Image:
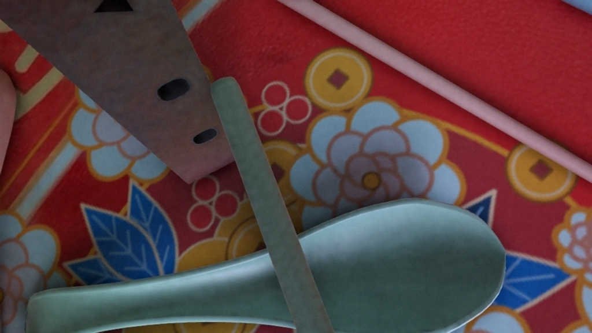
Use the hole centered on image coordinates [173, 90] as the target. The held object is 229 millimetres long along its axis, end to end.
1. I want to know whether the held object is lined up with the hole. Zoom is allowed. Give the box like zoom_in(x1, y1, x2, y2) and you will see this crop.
zoom_in(100, 0, 310, 210)
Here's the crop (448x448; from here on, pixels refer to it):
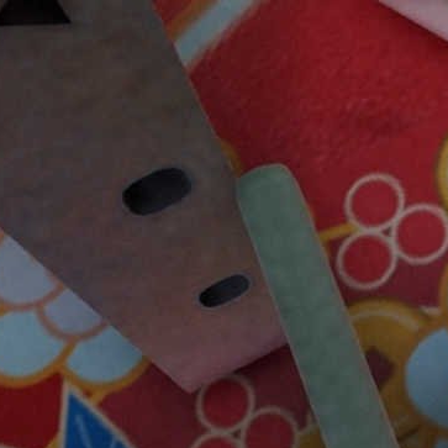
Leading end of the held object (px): [260, 172]
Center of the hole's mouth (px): [157, 192]
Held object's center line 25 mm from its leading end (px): [349, 410]
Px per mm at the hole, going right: 10.4
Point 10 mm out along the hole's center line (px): [198, 275]
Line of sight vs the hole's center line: 58.0 degrees
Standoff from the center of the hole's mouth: 3.9 mm
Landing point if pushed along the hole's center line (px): [244, 141]
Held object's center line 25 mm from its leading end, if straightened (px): [379, 394]
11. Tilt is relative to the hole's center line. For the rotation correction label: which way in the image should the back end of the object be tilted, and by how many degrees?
Right, 7.0°
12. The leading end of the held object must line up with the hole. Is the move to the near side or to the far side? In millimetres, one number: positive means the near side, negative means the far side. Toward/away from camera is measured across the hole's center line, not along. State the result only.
-1.5
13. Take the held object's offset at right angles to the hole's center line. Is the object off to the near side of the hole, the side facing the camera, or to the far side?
near
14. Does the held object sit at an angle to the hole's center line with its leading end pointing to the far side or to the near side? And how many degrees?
Near side, 2.4 degrees
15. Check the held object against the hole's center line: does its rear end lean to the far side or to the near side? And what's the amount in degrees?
Far side, 2.4 degrees
